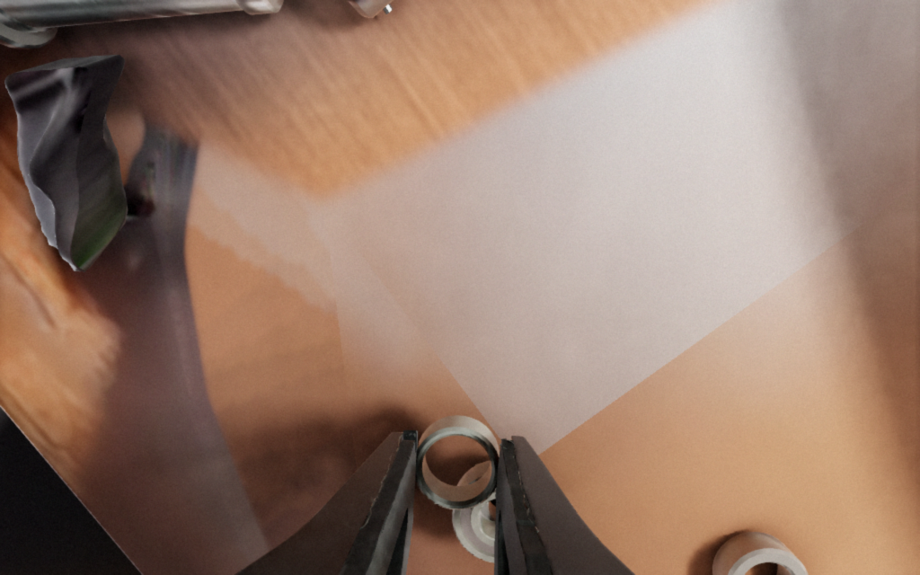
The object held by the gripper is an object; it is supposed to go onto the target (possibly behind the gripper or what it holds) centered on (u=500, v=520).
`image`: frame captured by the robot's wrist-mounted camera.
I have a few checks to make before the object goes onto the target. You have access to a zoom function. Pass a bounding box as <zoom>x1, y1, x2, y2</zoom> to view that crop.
<zoom>170, 135, 610, 575</zoom>
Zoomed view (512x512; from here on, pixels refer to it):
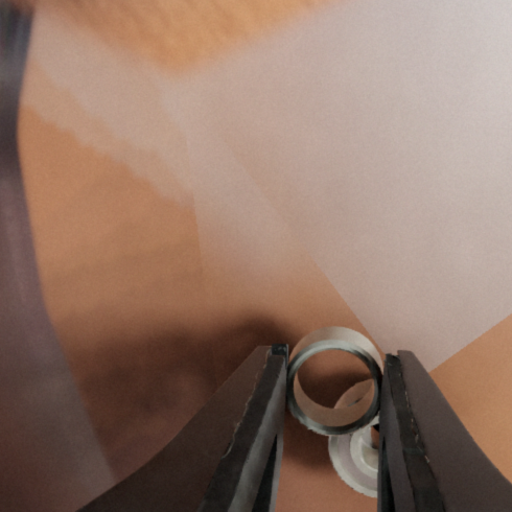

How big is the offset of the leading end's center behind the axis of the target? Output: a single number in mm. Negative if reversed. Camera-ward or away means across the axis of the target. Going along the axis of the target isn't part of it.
-16.8

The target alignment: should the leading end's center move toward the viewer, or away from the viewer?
Away
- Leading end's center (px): (335, 371)
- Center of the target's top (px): (384, 448)
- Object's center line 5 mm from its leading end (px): (334, 384)
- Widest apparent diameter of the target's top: 113 px
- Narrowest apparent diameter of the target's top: 105 px
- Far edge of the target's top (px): (386, 501)
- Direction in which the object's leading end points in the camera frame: [0.04, -0.12, 0.99]
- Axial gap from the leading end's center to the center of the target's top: 1.9 mm
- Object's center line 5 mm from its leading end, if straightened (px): (334, 384)
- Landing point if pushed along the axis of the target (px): (335, 366)
